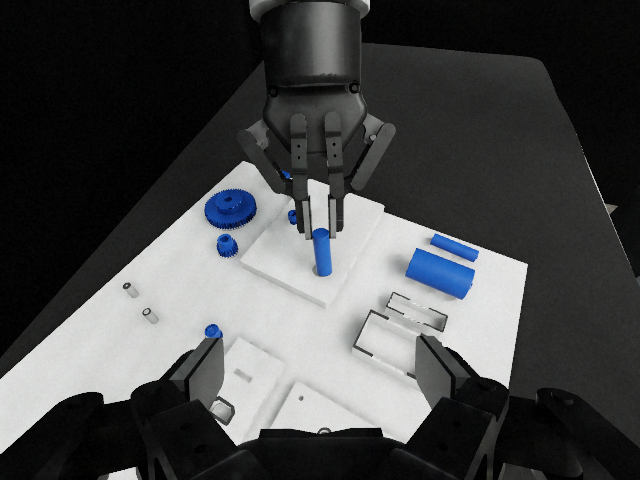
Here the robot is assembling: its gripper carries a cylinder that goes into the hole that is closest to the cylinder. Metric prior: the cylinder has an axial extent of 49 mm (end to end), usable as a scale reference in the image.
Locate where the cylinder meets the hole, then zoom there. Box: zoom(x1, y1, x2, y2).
zoom(300, 220, 400, 320)
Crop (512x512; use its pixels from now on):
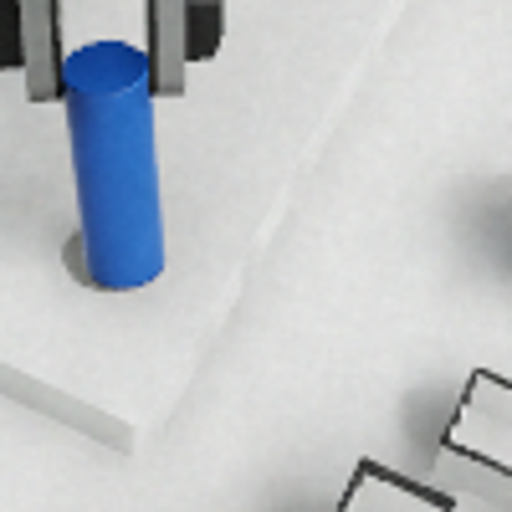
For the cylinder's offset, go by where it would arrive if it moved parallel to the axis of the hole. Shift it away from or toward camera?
Away
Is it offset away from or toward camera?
Toward
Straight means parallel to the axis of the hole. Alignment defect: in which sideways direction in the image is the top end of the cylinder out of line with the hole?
Left
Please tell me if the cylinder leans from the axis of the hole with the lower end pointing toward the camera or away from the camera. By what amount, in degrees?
Toward, 11.5 deg
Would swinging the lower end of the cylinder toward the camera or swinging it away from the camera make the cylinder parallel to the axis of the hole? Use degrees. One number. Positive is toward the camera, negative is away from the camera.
-11.5
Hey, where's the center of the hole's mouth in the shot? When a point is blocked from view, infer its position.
[105, 255]
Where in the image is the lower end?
[125, 262]
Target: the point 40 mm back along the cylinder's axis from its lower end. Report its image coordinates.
[108, 105]
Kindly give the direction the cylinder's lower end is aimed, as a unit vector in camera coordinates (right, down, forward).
[0.09, 0.77, 0.63]
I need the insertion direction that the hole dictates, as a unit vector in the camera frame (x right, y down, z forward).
[0.00, 0.63, 0.78]
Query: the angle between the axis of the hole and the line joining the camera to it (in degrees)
33.7 deg
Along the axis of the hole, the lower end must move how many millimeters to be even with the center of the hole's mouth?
4.9 mm
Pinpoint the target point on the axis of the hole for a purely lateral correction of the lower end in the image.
[105, 241]
